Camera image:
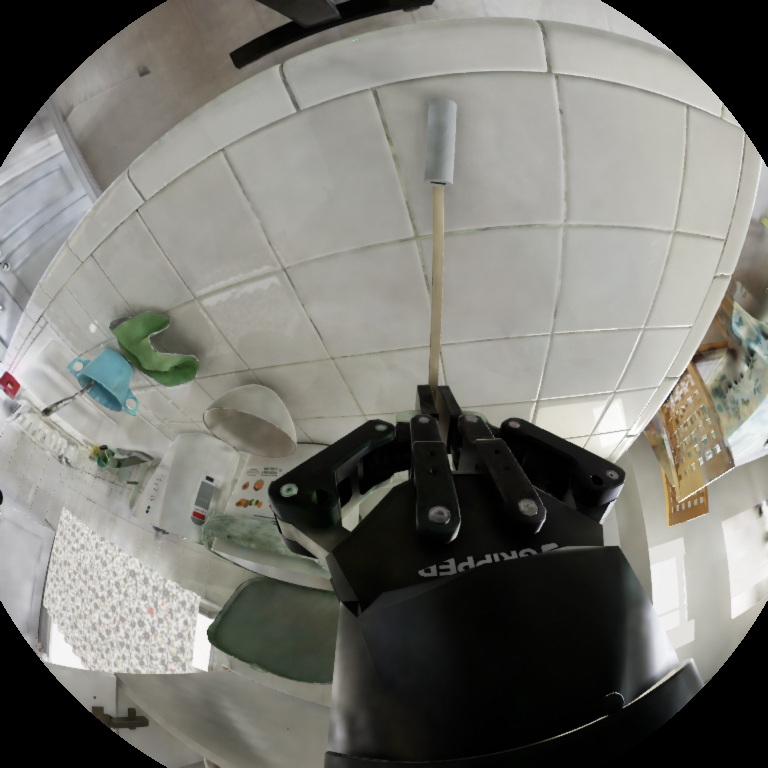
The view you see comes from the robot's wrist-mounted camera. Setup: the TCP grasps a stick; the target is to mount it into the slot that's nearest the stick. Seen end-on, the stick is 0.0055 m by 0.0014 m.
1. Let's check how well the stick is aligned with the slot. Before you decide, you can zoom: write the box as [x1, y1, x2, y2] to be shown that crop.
[390, 130, 490, 230]
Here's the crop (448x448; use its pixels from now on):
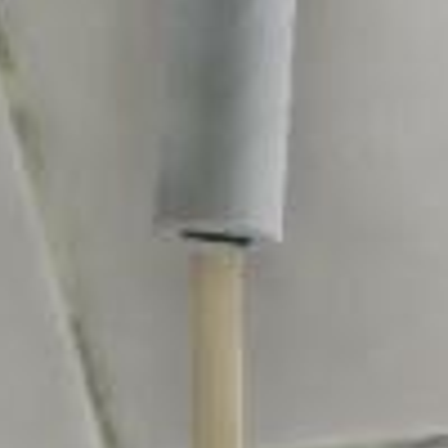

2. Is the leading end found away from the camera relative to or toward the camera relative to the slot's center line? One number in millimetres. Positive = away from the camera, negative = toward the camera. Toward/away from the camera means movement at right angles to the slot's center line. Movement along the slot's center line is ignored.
-3.6

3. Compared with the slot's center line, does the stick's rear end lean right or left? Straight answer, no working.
right

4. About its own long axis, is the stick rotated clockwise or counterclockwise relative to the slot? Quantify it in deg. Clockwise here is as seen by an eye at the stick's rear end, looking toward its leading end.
Hard to tell from this view: somewhere between 33° clockwise and 10° counterclockwise. A closer look or another angle would help.

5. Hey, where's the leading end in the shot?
[214, 254]

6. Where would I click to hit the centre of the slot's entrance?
[215, 237]

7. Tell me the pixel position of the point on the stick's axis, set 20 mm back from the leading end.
[215, 417]

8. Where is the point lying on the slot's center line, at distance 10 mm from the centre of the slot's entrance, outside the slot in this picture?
[210, 316]

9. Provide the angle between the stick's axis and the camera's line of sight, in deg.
73°

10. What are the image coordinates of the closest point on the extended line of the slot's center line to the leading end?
[214, 261]

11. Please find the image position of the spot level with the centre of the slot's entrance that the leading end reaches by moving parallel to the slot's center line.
[216, 230]

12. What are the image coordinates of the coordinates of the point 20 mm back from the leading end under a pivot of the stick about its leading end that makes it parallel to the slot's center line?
[202, 417]
